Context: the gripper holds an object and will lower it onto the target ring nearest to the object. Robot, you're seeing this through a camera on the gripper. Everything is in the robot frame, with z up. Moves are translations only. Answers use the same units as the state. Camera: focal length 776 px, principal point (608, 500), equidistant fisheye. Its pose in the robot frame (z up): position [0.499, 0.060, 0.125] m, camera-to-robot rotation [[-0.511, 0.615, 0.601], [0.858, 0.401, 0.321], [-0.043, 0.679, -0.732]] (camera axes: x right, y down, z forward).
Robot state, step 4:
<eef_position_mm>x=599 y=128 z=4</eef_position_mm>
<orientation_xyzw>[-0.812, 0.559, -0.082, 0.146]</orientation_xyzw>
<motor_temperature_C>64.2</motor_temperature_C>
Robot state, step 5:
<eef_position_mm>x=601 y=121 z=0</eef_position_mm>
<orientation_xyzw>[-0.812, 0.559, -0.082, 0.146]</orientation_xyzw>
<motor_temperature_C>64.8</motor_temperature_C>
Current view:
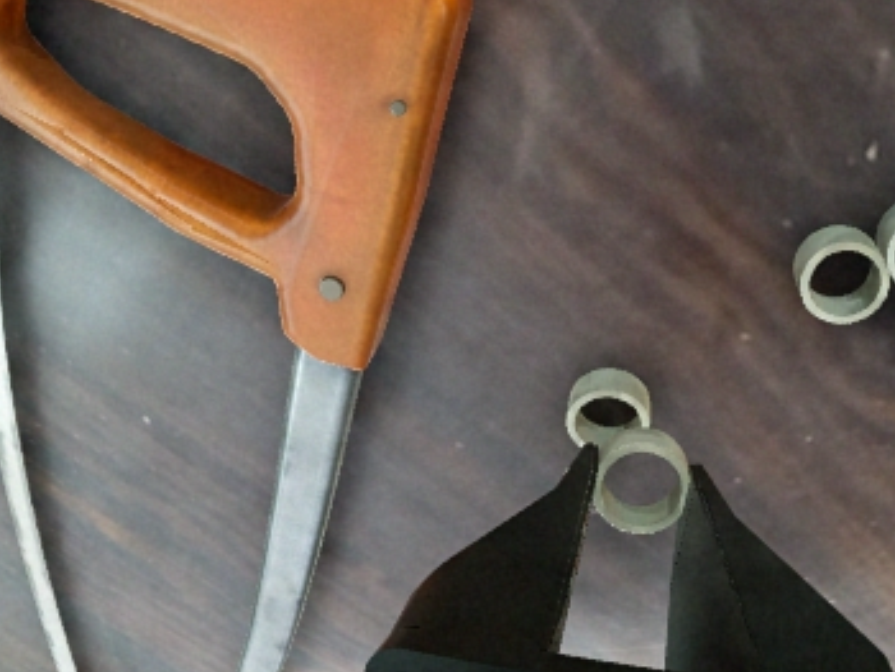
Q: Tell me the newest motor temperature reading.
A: 64.8 C

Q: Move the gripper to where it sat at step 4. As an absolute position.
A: x=599 y=128 z=4
